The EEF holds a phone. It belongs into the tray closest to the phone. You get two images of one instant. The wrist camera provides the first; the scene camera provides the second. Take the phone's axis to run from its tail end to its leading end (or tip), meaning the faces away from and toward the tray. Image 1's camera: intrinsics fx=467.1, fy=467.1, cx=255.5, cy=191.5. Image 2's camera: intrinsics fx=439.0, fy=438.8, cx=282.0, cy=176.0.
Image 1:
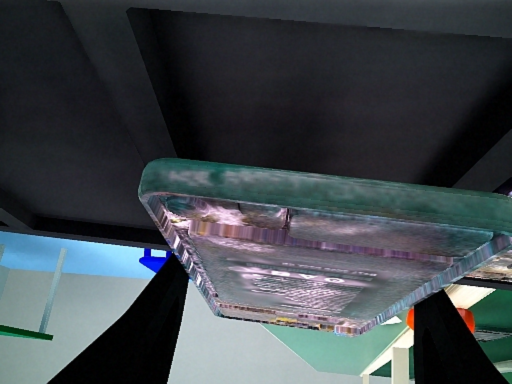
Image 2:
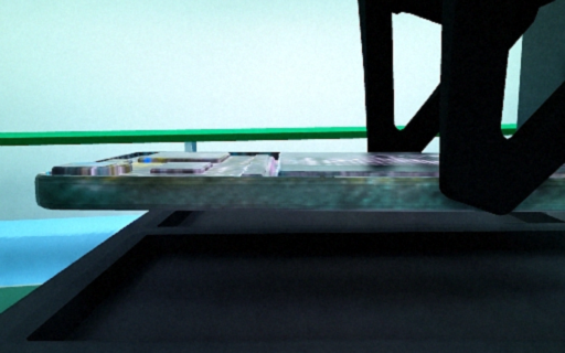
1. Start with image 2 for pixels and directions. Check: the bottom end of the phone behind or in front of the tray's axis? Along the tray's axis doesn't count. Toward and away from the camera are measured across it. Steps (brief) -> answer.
Image 2: leading end at [374, 186], tray at [391, 271]
Image 1: leading end at [300, 274], tray at [305, 197]
Let g be the gap along the axis, d the offset away from image 2's camera, and s the offset to the right in image 2
s ≈ -5.4 mm
In image 2 it looks 24.4 mm out along the axis: 0.94 g + 0.35 d + 0.01 s = 24.4
In image 1 it looks 0.1 mm across the axis (right is positive): -0.96 d + 0.28 s = 0.1
Solving: g = 26.6 mm, d = -1.7 mm
Answer: In front
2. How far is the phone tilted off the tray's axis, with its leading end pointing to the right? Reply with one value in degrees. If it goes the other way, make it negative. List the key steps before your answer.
Leading end at [374, 186]
10 mm back along its center line: [375, 152]
If it were straight, that would be at [375, 152]
The difference has a component of 0.4 px to the right
At about 3.49 px/mm, that's 0.4 / 3.49 = 0.1 mm
Its tail end leans asin(0.1 / 10) = 1° that way, so its leading end points to the left
Answer: -1
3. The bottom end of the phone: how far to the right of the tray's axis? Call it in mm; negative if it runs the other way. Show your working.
Leading end at [374, 186], tray at [391, 271]
Gap along the axis ≈ 26.6 mm
Pushed straight in, it lands at [373, 272]
Its miss has a component of 18.3 px to the left
Scale that way ≈ 3.36 px/mm
Offset = 18.3 / 3.36 = 5.4 mm
Answer: -5.4
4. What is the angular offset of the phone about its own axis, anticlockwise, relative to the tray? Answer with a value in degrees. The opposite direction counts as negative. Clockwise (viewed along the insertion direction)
+1
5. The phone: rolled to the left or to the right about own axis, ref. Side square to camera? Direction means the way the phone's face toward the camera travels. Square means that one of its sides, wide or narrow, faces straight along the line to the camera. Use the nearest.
Right
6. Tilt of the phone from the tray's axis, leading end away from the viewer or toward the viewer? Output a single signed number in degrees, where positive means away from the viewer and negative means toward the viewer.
-1
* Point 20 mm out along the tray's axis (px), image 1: [301, 251]
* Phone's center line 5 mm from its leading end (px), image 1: [299, 288]
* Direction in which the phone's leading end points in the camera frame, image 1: [0.13, -0.91, 0.39]
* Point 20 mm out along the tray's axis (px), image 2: [393, 207]
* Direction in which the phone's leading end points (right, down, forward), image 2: [0.00, 0.99, 0.13]
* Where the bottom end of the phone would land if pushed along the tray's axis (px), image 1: [305, 203]
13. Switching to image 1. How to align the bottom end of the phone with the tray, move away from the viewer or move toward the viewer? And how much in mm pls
Toward, 5.7 mm
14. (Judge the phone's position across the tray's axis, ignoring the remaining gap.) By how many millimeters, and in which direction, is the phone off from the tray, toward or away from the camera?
5.7 mm away from the camera
